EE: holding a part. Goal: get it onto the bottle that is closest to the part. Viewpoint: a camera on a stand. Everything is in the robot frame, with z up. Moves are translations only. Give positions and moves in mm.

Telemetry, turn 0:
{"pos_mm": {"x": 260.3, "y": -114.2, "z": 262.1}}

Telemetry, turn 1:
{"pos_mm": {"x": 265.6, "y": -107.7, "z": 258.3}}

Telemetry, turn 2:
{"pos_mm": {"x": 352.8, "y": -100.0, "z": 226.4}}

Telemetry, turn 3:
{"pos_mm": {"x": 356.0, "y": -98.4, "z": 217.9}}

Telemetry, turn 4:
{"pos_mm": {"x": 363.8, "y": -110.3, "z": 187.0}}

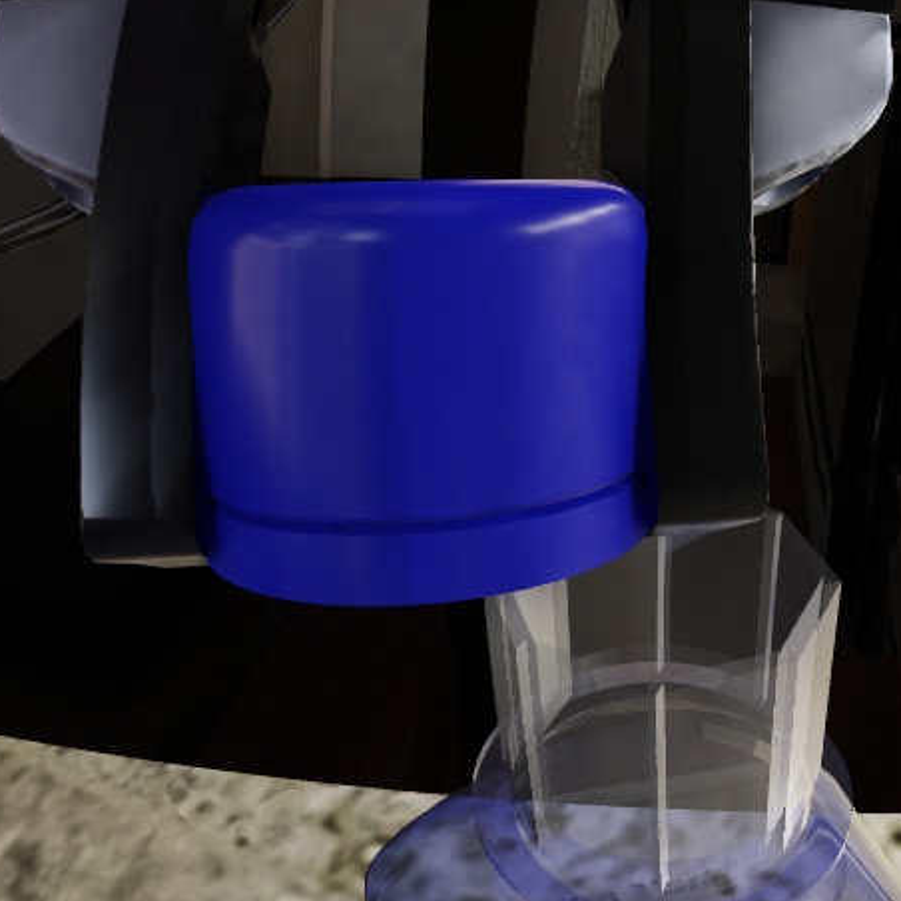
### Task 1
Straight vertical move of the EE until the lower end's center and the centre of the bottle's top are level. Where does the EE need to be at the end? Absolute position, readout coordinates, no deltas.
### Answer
{"x": 363.8, "y": -110.3, "z": 182.2}
